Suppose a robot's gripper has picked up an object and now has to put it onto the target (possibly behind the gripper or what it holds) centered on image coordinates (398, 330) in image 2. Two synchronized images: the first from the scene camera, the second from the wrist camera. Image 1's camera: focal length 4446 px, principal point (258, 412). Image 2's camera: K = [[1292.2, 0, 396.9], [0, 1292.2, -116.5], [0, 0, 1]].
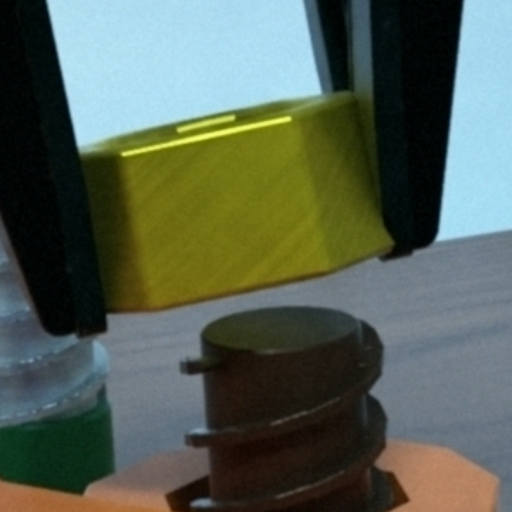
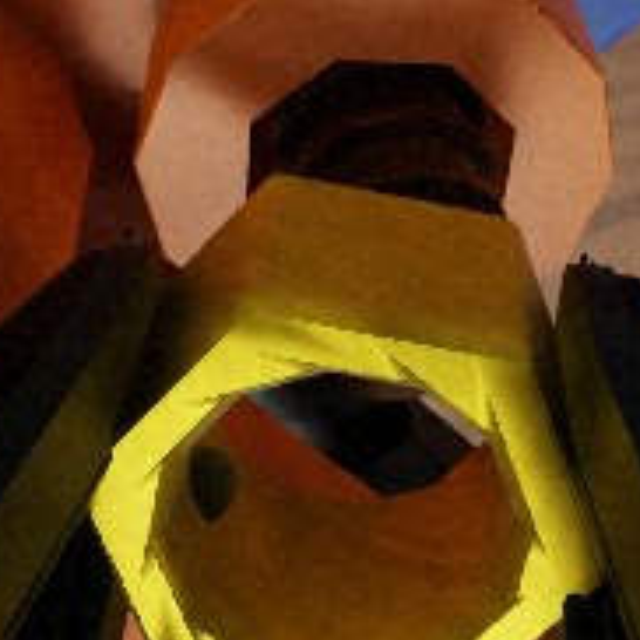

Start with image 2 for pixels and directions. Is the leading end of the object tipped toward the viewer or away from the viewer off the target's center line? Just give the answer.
Away

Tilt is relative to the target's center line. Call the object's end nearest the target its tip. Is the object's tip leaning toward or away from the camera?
It's leaning away from the camera.

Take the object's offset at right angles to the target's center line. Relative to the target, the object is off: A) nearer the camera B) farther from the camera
A

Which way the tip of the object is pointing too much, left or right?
It points too much to the right.

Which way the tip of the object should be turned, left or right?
It should be turned to the left.

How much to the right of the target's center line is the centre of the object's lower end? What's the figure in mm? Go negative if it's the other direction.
-3.6

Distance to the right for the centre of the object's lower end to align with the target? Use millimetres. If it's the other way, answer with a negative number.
3.6
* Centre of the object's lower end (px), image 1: (238, 281)
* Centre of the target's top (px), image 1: (280, 327)
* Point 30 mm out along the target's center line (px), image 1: (263, 29)
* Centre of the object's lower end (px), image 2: (354, 369)
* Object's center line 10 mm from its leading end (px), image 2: (346, 465)
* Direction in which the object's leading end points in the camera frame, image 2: [0.02, -0.27, 0.96]
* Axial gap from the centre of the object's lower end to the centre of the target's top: 4.7 mm
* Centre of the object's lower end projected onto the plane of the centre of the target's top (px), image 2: (351, 320)
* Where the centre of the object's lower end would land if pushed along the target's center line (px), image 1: (241, 328)

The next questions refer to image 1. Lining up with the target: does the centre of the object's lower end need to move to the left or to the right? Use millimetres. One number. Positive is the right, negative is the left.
3.8

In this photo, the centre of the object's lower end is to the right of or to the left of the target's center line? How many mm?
Left, 3.8 mm

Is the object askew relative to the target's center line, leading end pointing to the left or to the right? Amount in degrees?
Right, 9°

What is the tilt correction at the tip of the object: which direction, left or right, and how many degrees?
Left, 9°
